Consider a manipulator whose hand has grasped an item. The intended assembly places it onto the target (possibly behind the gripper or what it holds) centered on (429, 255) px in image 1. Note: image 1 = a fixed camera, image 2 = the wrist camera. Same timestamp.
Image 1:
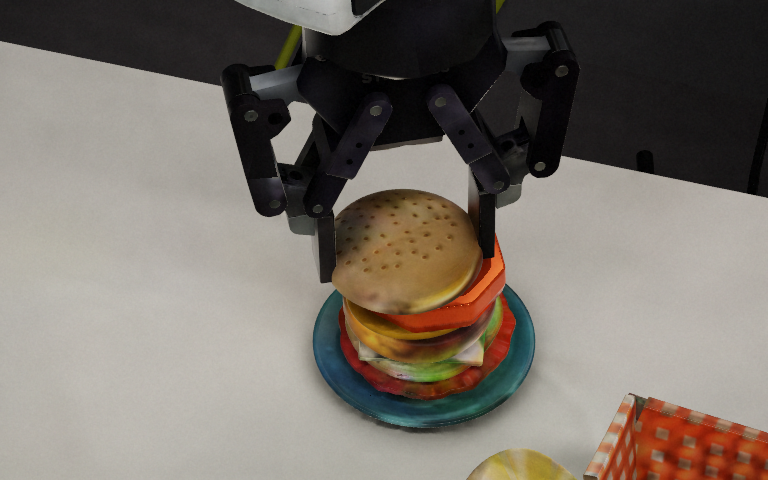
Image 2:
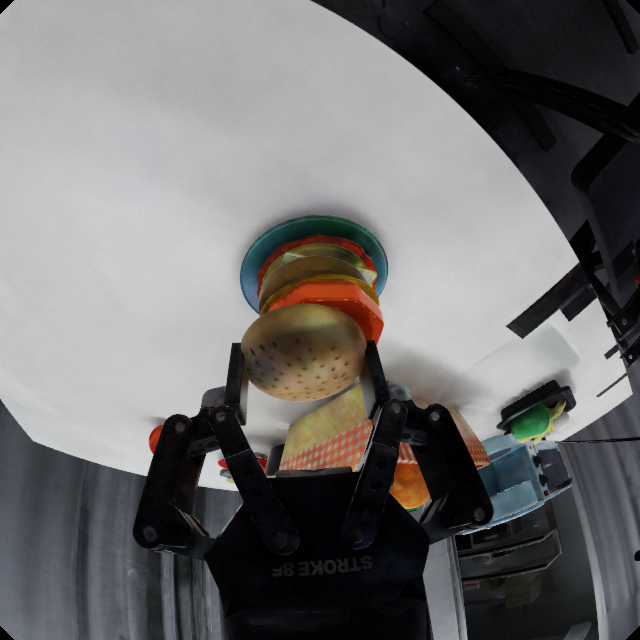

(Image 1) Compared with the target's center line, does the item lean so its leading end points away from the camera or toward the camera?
toward
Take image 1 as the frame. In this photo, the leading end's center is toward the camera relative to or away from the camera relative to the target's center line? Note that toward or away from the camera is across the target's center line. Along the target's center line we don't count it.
toward
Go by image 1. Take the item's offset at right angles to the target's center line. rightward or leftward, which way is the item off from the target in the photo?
leftward
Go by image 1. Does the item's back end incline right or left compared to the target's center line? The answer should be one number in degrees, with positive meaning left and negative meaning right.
+1
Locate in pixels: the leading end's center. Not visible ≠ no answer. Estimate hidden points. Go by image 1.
(402, 260)
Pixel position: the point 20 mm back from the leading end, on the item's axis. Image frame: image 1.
(401, 225)
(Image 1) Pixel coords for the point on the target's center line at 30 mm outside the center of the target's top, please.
(430, 205)
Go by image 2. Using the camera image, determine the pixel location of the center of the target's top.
(325, 340)
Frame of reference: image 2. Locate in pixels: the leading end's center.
(302, 349)
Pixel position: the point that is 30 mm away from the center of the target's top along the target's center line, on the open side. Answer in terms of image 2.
(331, 388)
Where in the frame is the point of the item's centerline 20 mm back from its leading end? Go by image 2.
(304, 379)
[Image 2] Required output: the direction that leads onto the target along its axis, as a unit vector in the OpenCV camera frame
[-0.09, -0.74, 0.67]
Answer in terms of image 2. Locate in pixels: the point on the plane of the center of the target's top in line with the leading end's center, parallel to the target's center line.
(302, 345)
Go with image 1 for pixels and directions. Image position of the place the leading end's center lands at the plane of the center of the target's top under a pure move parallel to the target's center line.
(402, 265)
